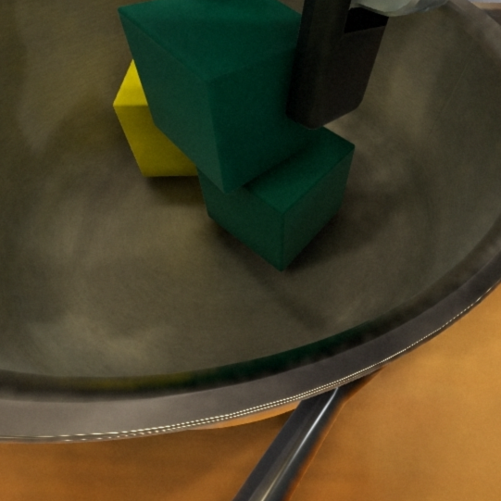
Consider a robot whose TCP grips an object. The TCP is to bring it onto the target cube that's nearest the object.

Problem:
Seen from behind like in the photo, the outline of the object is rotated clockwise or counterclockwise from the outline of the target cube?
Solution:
clockwise
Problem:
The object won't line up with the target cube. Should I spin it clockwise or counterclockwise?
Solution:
Spin it 7° counterclockwise.
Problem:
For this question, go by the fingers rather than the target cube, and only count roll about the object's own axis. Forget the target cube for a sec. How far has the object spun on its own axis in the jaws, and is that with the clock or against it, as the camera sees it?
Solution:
5 degrees with the clock
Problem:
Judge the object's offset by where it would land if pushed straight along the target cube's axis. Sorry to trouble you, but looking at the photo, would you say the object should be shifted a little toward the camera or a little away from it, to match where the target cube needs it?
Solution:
toward
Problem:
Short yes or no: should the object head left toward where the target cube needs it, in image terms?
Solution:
No
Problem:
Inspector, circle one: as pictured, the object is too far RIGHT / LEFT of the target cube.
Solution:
Left
